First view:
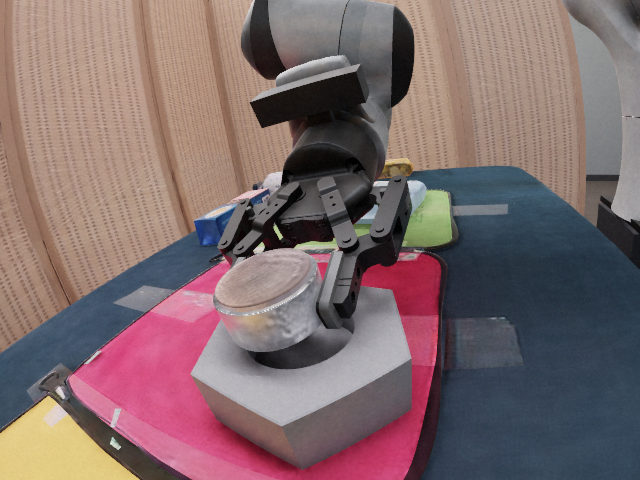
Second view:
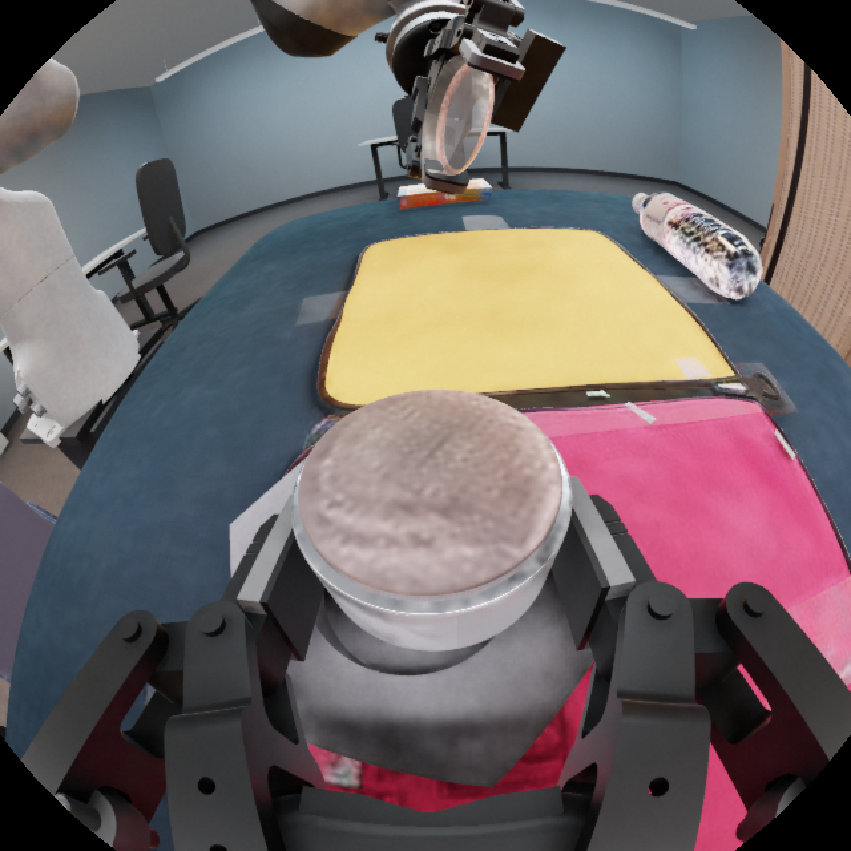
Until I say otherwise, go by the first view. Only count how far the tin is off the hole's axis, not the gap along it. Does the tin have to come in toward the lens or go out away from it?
in
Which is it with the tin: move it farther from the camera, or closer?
Move it closer to the camera, 4 mm.
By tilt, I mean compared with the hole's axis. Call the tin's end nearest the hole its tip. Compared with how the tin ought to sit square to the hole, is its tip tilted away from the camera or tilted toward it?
Away from the camera
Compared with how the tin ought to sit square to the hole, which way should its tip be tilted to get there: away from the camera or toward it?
Toward it
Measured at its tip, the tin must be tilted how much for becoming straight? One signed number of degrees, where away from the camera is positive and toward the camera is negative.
-4°
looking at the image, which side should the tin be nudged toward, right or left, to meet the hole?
right
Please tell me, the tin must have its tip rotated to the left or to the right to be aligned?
To the left.
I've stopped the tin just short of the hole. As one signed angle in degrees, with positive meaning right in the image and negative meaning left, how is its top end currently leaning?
-6°
